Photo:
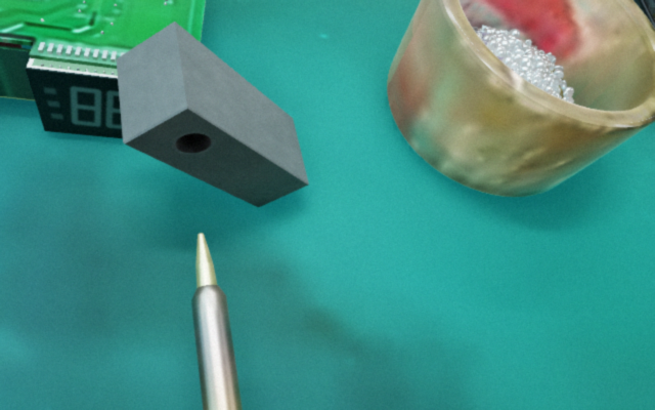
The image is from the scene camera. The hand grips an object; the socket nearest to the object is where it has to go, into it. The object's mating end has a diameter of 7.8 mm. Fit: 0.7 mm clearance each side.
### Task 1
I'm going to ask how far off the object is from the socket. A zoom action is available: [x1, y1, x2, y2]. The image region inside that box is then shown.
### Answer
[40, 100, 290, 350]
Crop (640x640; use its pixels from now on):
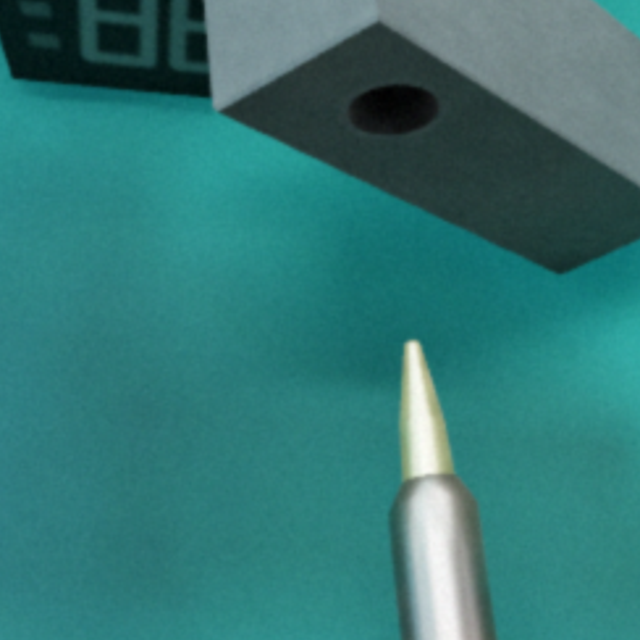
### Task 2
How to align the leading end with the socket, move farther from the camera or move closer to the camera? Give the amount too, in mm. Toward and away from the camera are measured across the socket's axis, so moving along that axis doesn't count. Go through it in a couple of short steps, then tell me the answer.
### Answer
Leading end at (411, 340), socket at (393, 110)
Gap along the axis ≈ 26.4 mm
Pushed straight in, it lands at (377, 100)
Its miss has a component of 12.1 px closer to the camera
Scale that way ≈ 5.5 px/mm
Offset = 12.1 / 5.5 = 2.2 mm
Answer: farther, 2.2 mm
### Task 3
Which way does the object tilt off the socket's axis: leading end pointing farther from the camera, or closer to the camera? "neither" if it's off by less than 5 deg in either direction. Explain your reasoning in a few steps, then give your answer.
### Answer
If it were straight, the object would be seen about 67° from end-on
It's seen about 66° from end-on
Its back end leans 67 - 66 = 1° closer to the camera, so its leading end points farther from the camera
Answer: neither
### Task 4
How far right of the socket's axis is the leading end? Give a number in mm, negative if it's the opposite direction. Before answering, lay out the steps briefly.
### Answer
Leading end at (411, 340), socket at (393, 110)
Gap along the axis ≈ 26.4 mm
Pushed straight in, it lands at (377, 100)
Its miss has a component of 14.8 px left
Scale that way ≈ 10.19 px/mm
Offset = 14.8 / 10.19 = 1.5 mm
Answer: -1.5
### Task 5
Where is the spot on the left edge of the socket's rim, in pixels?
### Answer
(347, 115)
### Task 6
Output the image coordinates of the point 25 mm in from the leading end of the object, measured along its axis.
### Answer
(445, 610)
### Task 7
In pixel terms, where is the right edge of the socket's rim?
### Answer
(439, 105)
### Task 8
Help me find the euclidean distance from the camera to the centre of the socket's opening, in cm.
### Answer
14.0 cm
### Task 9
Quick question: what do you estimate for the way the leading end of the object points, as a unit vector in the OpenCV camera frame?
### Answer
[-0.22, -0.88, 0.42]
